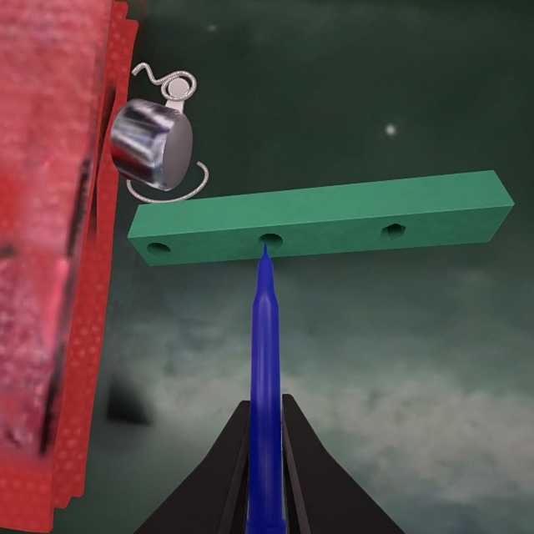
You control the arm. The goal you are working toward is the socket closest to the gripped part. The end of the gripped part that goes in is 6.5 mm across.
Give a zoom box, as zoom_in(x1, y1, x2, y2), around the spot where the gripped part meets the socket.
zoom_in(200, 210, 310, 320)
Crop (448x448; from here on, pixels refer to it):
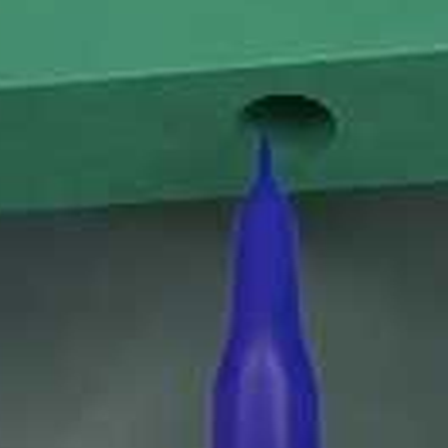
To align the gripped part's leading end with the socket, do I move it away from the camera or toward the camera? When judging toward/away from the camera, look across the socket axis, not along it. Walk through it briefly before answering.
Leading end at (264, 137), socket at (285, 127)
Gap along the axis ≈ 3.6 mm
Pushed straight in, it lands at (265, 110)
Its miss has a component of 16.9 px toward the camera
Scale that way ≈ 6.16 px/mm
Offset = 16.9 / 6.16 = 2.7 mm
Answer: away
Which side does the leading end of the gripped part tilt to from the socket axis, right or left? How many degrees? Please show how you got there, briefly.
Leading end at (264, 137)
20 mm back along its center line: (264, 322)
If it were straight, that would be at (260, 303)
The difference has a component of 5.0 px right
At about 10.56 px/mm, that's 5.0 / 10.56 = 0.5 mm
Its rear end leans asin(0.5 / 20) = 1° that way, so its leading end points left
Answer: left, 1°
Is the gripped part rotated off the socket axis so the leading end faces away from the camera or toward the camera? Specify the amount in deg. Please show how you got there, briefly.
Leading end at (264, 137)
20 mm back along its center line: (264, 322)
If it were straight, that would be at (260, 303)
The difference has a component of 23.1 px away from the camera
At about 5.49 px/mm, that's 23.1 / 5.49 = 4.2 mm
Its rear end leans asin(4.2 / 20) = 12° that way, so its leading end points toward the camera
Answer: toward, 12°
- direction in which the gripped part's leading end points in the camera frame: [0.00, -0.92, 0.39]
